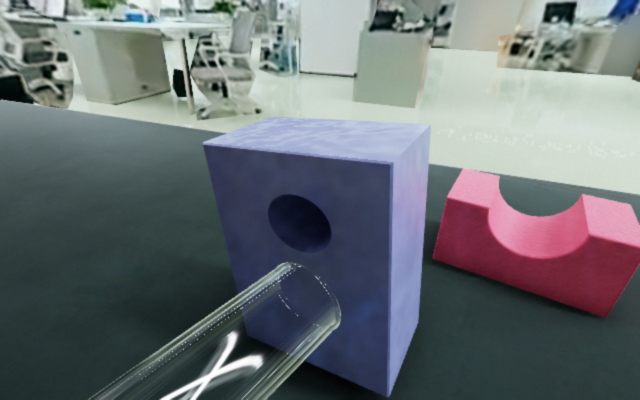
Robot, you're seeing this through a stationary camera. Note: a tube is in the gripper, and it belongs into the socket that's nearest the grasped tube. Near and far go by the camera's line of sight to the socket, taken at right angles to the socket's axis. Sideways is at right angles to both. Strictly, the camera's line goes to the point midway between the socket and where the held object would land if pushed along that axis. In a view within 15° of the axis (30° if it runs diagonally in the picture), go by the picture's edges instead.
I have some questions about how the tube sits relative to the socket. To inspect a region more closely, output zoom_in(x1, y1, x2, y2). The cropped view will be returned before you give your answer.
zoom_in(150, 100, 450, 400)
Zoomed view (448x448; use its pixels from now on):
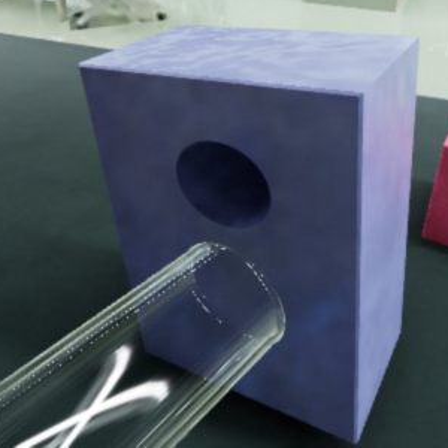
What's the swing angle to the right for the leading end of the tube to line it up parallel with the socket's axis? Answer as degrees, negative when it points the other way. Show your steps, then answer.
Leading end at [235, 291]
20 mm back along its center line: [136, 374]
If it were straight, that would be at [155, 387]
The difference has a component of 21.7 px to the left
At about 7.69 px/mm, that's 21.7 / 7.69 = 2.8 mm
Its tail end leans asin(2.8 / 20) = 8° that way, so its leading end points to the right
So: -8
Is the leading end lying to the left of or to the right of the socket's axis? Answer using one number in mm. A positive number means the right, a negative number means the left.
14.6
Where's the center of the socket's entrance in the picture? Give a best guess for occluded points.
[221, 185]
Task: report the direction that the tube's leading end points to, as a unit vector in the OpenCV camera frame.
[0.63, -0.37, 0.68]
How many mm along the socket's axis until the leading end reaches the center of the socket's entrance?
17.0 mm
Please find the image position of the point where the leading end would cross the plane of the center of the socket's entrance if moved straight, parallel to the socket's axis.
[282, 233]
